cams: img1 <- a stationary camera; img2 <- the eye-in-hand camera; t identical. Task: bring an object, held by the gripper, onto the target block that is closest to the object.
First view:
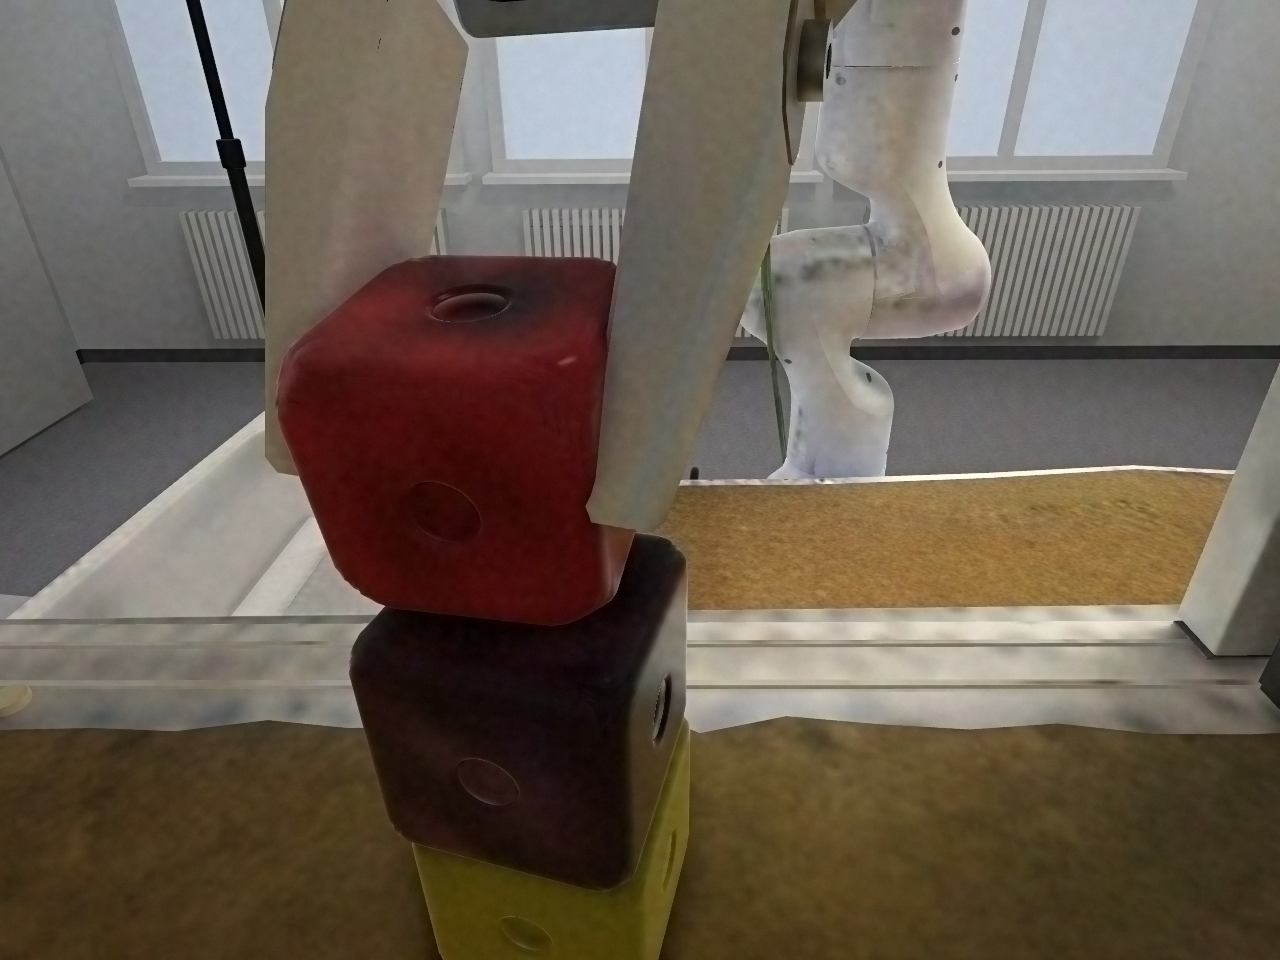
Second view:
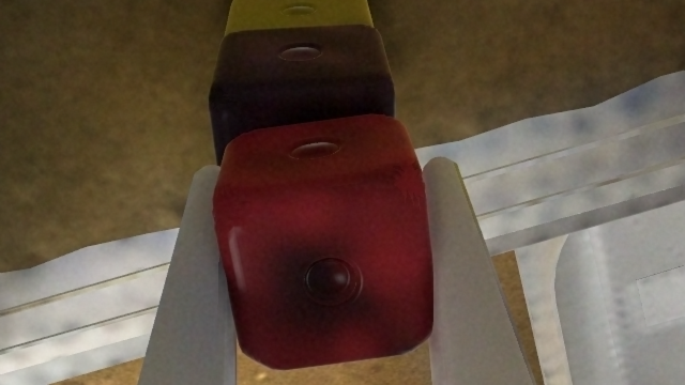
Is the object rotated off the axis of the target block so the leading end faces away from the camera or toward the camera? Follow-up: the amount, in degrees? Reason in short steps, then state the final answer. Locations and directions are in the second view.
Leading end at [325, 198]
30 mm back along its center line: [329, 273]
If it were straight, that would be at [328, 293]
The difference has a component of 19.3 px toward the camera
At about 5.02 px/mm, that's 19.3 / 5.02 = 3.8 mm
Its tail end leans asin(3.8 / 30) = 7° that way, so its leading end points away from the camera
Answer: away, 7 deg
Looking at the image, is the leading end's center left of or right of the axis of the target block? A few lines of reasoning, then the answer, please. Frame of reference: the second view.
Leading end at [325, 198], target block at [305, 170]
Gap along the axis ≈ 4.3 mm
Pushed straight on, it lands at [324, 187]
Its miss has a component of 19.1 px right
Scale that way ≈ 5.08 px/mm
Offset = 19.1 / 5.08 = 3.8 mm
Answer: right
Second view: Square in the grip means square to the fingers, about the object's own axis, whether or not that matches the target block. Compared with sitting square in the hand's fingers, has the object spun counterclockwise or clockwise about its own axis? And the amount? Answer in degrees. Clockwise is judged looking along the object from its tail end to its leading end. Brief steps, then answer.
Across its leading end, its midline runs from [242, 209] to [408, 187]
Square in the fingers, that would run from [241, 201] to [408, 194]
So it's rolled about 6° counterclockwise
Answer: counterclockwise, 6 deg
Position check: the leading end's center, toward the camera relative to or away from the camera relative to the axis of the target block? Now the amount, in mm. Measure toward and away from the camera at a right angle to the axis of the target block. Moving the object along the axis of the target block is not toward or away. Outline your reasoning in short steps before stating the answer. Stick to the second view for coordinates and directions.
The second view: leading end at [325, 198], target block at [305, 170]
The first view: leading end at [515, 535], target block at [531, 583]
Let g be the gap along the axis, d the offset away from the second view's camera, and s the offset to the right in the second view
s ≈ 3.8 mm
In the second view it looks 5.3 mm out along the axis: 0.48 g + 0.88 d - 0.02 s = 5.3
In the first view it looks 6.5 mm out along the axis: 0.8 g + 0.52 d + 0.29 s = 6.5
Solving: g = 4.3 mm, d = 3.8 mm
Answer: away, 3.8 mm
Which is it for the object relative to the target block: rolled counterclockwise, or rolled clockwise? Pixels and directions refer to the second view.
counterclockwise
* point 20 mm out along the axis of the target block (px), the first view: [517, 446]
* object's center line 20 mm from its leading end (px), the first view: [489, 406]
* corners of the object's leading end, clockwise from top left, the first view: [449, 459], [655, 473], [605, 640], [345, 610]
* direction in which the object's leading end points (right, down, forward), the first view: [0.05, 0.81, 0.59]
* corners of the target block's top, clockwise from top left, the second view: [208, 95], [390, 85], [392, 237], [229, 246]
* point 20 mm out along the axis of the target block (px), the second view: [305, 226]
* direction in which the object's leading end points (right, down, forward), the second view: [-0.04, -0.39, 0.92]
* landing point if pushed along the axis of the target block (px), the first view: [518, 562]
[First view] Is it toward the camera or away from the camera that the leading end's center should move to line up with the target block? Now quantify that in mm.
toward, 5.1 mm
